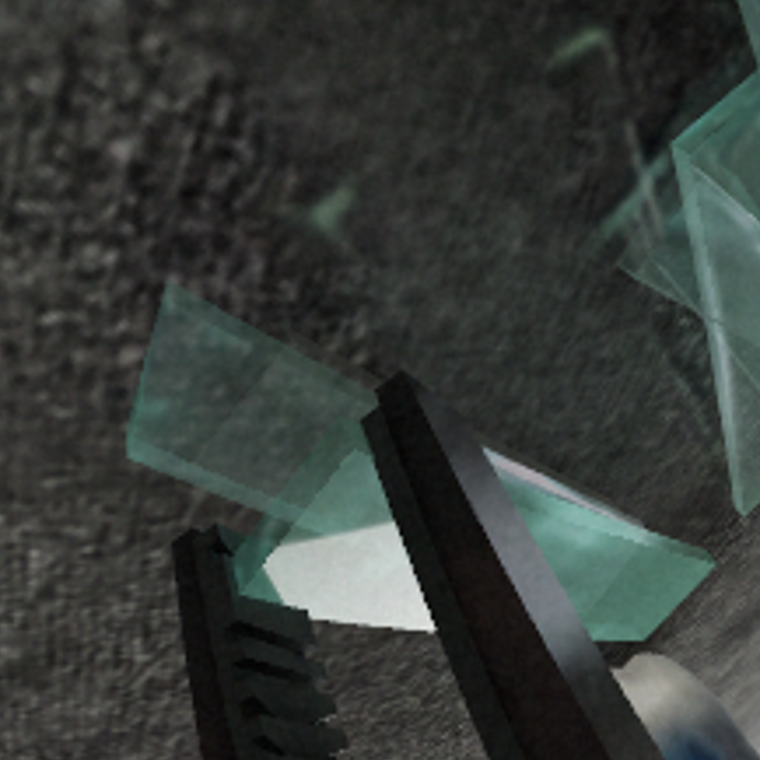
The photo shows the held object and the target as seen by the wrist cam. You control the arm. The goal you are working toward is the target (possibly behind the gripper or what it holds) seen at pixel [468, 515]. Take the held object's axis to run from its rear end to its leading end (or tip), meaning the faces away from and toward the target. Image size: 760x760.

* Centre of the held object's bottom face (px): (548, 569)
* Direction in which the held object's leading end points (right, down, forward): [-0.58, -0.53, 0.62]
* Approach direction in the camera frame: [-0.56, -0.49, 0.67]
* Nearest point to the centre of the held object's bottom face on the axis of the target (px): (532, 595)

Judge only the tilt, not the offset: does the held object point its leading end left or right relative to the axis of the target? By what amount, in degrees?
0°

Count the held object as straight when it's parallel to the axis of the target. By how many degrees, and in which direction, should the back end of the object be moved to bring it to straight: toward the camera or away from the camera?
4°, toward the camera

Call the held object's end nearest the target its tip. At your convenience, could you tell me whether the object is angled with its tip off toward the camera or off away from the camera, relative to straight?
Toward

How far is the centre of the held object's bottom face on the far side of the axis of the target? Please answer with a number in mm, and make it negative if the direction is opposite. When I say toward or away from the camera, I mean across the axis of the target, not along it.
-4.3

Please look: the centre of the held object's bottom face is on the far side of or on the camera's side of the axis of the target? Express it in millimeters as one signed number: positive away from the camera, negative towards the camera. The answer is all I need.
-4.3
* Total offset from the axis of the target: 6.3 mm
